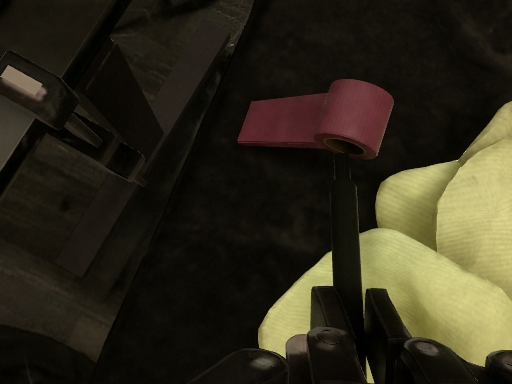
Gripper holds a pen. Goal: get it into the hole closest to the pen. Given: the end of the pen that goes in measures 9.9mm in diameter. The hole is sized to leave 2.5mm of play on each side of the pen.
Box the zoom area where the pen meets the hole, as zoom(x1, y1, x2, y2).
zoom(260, 100, 400, 240)
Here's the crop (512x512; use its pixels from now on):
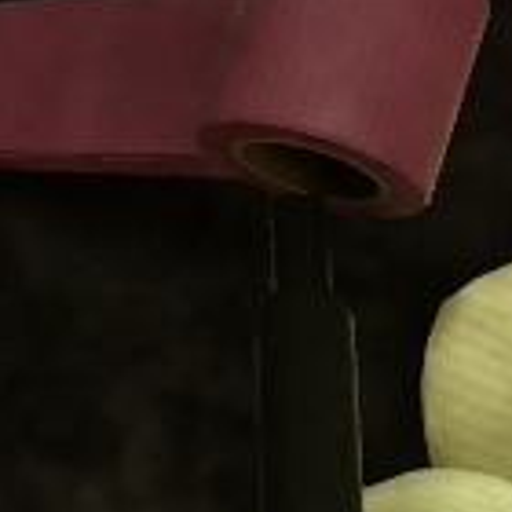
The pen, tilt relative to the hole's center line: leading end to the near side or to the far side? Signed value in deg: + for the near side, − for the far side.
-10
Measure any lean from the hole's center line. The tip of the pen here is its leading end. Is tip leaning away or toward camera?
away
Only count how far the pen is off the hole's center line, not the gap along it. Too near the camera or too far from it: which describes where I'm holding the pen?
Too far from it.
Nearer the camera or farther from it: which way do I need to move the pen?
Nearer the camera.
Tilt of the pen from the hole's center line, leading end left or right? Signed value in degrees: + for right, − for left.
-19
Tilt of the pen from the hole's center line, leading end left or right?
Left
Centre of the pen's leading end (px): [298, 204]
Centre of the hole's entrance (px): [309, 171]
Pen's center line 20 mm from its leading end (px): [306, 384]
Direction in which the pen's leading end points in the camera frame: [0.02, -0.94, 0.34]
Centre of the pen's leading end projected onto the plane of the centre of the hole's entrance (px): [305, 181]
